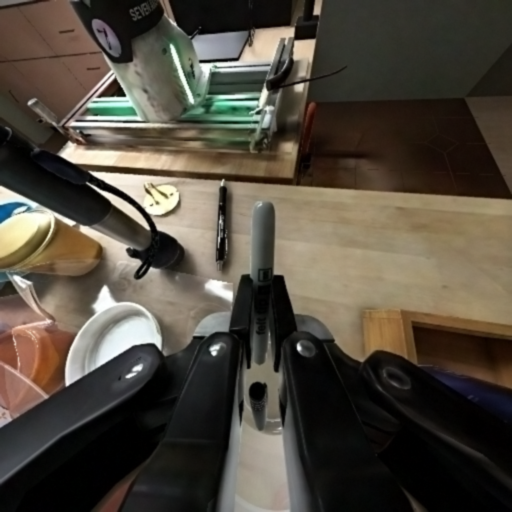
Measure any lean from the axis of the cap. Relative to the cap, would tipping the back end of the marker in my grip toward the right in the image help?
No

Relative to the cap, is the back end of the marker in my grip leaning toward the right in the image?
Yes

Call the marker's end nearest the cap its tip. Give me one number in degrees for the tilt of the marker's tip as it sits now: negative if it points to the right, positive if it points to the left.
+4°

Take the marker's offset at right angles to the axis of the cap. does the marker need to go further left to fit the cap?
yes

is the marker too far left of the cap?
no

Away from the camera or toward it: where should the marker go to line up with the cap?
Toward it

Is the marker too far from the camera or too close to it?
Too far from the camera, by 1.5 mm.
